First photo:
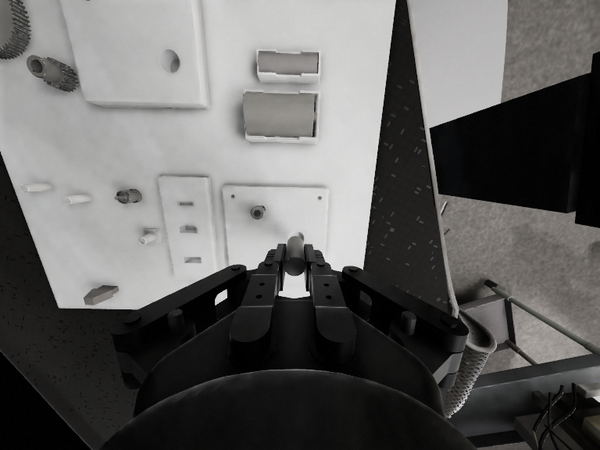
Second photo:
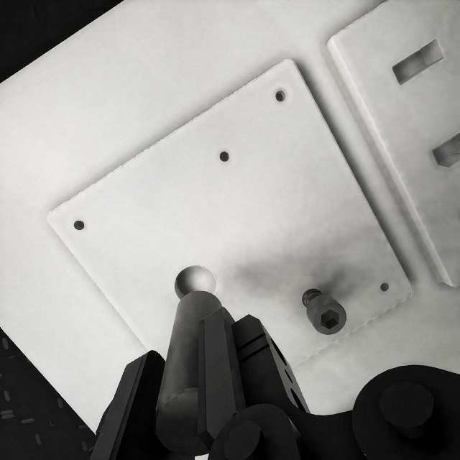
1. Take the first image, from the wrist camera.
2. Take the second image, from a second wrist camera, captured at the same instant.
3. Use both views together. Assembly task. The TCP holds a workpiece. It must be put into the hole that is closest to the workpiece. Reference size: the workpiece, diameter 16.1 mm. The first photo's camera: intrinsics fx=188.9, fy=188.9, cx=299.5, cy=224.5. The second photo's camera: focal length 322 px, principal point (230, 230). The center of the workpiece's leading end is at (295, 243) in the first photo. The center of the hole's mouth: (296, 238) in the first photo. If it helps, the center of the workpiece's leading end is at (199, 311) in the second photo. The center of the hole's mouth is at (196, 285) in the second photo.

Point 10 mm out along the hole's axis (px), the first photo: (296, 242)
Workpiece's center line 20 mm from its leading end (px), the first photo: (295, 251)
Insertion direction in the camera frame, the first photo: [0.00, -0.27, 0.96]
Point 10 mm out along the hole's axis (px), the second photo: (195, 295)
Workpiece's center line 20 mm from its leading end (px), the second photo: (198, 343)
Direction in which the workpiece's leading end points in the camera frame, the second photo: [-0.07, -0.21, 0.98]
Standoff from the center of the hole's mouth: 20 mm
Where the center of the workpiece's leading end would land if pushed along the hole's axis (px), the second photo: (200, 289)
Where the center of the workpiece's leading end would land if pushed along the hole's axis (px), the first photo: (295, 236)
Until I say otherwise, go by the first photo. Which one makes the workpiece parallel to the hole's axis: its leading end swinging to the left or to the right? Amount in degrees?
Right, 0.9 degrees
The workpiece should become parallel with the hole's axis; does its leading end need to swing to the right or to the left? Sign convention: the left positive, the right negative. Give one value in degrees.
-0.9
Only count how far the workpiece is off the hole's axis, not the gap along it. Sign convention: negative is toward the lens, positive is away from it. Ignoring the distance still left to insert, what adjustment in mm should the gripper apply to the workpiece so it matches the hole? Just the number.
2
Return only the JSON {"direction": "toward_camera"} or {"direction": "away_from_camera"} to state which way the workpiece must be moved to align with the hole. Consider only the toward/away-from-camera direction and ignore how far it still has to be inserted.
{"direction": "away_from_camera"}
